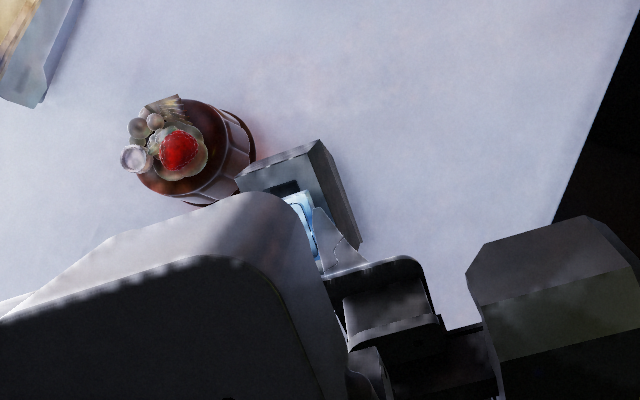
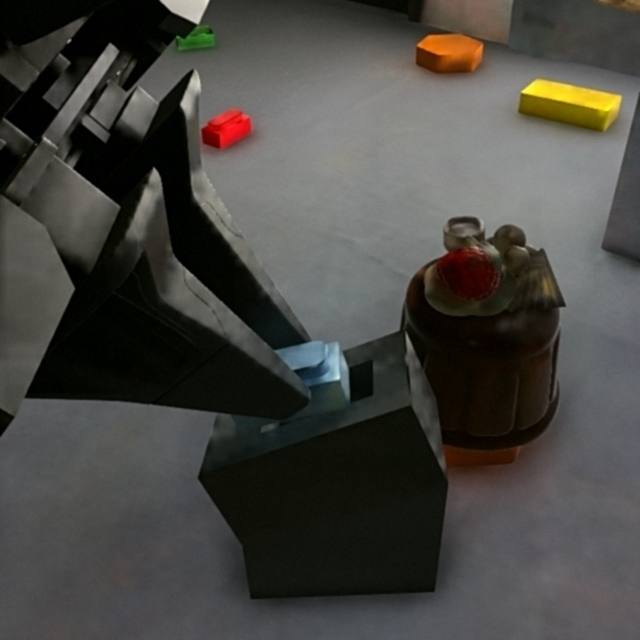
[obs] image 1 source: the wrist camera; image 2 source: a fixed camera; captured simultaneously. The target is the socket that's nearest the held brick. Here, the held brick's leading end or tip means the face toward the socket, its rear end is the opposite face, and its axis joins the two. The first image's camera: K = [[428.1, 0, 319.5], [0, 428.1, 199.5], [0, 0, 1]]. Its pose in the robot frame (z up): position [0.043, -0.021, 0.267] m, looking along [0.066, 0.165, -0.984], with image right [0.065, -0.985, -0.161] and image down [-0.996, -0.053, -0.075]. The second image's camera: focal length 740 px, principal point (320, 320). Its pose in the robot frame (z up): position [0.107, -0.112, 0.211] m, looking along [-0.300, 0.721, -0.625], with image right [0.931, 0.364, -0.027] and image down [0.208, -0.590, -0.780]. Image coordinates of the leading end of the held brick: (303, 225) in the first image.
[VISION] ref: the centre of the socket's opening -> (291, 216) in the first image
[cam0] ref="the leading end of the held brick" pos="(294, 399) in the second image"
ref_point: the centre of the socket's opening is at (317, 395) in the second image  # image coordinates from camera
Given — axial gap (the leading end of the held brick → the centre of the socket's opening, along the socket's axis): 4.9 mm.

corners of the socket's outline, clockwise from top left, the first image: (261, 190), (295, 179), (321, 241), (288, 250)
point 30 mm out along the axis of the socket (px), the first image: (273, 243)
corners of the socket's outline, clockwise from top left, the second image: (267, 396), (372, 359), (373, 395), (260, 433)
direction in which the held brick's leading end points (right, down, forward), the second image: [0.28, 0.77, 0.57]
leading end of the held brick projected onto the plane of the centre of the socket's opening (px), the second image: (301, 412)
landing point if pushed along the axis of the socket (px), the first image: (306, 221)
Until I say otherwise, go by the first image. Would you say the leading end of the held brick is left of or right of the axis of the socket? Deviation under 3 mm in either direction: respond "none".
right
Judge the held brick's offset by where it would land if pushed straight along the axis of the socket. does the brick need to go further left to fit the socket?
yes
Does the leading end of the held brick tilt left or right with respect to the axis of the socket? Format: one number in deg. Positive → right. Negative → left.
-5
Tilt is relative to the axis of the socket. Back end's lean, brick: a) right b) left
a
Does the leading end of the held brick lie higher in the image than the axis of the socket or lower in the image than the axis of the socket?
lower
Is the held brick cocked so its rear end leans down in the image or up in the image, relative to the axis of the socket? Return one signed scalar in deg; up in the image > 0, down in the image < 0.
11
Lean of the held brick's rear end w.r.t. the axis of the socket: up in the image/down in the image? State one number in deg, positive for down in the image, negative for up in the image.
-11
